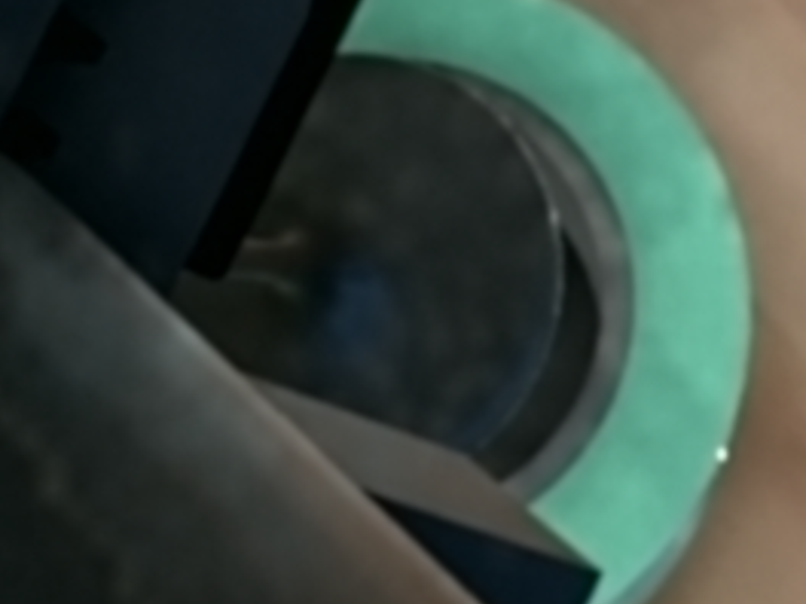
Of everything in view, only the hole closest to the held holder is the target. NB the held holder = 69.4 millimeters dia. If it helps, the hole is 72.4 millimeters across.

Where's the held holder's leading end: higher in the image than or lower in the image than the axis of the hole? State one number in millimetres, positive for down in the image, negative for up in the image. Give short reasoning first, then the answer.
Bottom at [351, 268], hole at [383, 293]
Gap along the axis ≈ 12.9 mm
Pushed straight in, it lands at [358, 288]
Its miss has a component of 5.6 px up in the image
Scale that way ≈ 5.96 px/mm
Offset = 5.6 / 5.96 = 0.9 mm
Answer: -0.9
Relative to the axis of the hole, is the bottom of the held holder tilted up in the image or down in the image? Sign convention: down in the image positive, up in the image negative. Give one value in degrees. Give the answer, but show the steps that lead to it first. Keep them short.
Bottom at [351, 268]
30 mm back along its center line: [292, 263]
If it were straight, that would be at [330, 216]
The difference has a component of 43.2 px down in the image
At about 6.63 px/mm, that's 43.2 / 6.63 = 6.5 mm
Its rear end leans asin(6.5 / 30) = 13° that way, so its bottom points up in the image
Answer: -13
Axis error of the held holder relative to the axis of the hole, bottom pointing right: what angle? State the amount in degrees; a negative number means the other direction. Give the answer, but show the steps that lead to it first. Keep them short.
Bottom at [351, 268]
30 mm back along its center line: [292, 263]
If it were straight, that would be at [330, 216]
The difference has a component of 38.6 px left
At about 6.73 px/mm, that's 38.6 / 6.73 = 5.7 mm
Its rear end leans asin(5.7 / 30) = 11° that way, so its bottom points right
Answer: 11
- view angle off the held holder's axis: 17°
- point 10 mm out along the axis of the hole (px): [378, 278]
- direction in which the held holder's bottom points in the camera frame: [0.27, 0.21, 0.94]
